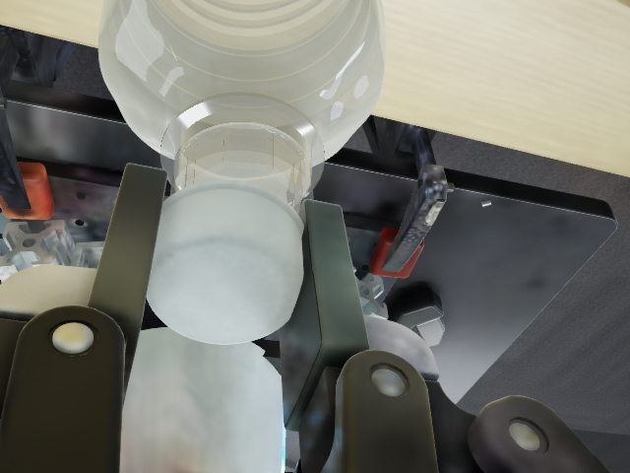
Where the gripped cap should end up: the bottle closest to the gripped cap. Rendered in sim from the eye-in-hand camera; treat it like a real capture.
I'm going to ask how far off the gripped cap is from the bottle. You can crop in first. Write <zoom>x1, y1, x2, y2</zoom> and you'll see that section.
<zoom>140, 90, 410, 360</zoom>
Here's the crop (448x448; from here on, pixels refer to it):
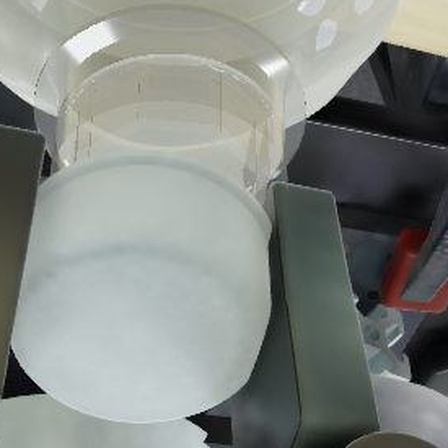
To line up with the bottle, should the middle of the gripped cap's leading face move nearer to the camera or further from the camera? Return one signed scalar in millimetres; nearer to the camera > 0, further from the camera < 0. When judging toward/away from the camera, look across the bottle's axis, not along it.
+6.7
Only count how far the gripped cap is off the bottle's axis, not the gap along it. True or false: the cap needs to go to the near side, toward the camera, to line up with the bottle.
True
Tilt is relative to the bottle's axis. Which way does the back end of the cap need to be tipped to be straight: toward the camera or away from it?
The back end needs to be tipped away from the camera.
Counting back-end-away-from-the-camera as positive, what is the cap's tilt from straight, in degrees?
-11 degrees
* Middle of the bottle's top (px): (169, 191)
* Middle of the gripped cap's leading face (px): (145, 260)
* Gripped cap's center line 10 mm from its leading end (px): (141, 322)
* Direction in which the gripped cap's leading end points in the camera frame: [-0.07, -0.61, 0.79]
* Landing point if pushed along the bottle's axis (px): (146, 232)
